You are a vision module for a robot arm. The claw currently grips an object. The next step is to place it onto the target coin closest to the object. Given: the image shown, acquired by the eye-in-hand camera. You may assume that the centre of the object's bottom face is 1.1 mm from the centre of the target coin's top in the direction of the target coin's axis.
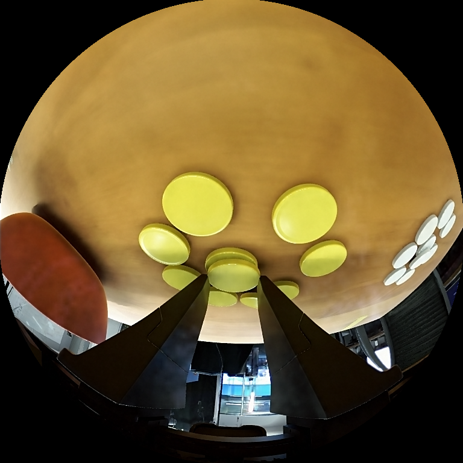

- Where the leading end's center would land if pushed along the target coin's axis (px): (233, 272)
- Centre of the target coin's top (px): (231, 269)
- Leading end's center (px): (233, 274)
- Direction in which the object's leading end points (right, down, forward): [0.05, -0.65, 0.76]

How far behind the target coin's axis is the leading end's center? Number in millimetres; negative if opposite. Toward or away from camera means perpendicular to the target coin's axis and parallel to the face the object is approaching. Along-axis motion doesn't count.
3

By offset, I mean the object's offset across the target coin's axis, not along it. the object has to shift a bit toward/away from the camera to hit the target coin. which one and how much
toward, 3 mm
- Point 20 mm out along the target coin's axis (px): (228, 304)
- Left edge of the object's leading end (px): (207, 272)
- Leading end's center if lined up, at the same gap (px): (230, 271)
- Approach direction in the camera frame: [0.06, -0.66, 0.75]
